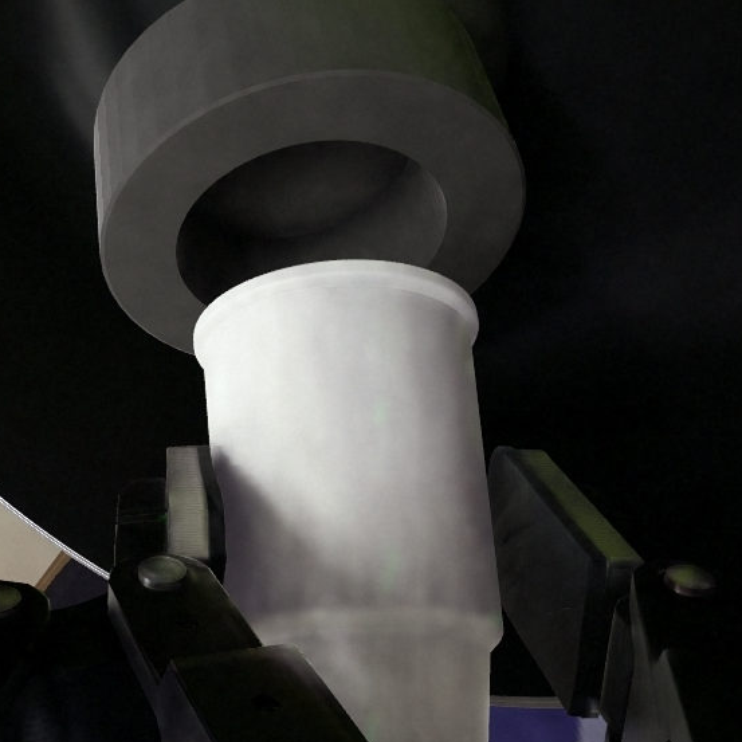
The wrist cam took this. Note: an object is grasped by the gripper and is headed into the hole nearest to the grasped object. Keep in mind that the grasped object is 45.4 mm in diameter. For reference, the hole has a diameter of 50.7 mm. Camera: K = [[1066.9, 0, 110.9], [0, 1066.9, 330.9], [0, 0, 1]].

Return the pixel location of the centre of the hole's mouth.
(309, 243)
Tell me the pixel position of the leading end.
(332, 331)
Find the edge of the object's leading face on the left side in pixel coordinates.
(196, 347)
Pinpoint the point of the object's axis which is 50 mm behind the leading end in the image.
(361, 641)
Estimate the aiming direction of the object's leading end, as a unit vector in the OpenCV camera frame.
[0.01, -0.88, 0.47]
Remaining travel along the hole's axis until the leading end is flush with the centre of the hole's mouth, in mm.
29.1 mm
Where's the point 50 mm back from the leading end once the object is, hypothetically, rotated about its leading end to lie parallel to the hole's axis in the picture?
(397, 620)
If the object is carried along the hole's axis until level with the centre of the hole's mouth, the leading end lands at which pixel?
(303, 206)
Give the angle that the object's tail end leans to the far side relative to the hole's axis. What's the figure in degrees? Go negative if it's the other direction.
9
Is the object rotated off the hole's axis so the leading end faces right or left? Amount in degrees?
right, 6°
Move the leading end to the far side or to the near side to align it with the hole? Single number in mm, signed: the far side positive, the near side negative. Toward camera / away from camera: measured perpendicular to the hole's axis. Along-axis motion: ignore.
10.1
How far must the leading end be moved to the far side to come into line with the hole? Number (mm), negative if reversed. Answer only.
10.1
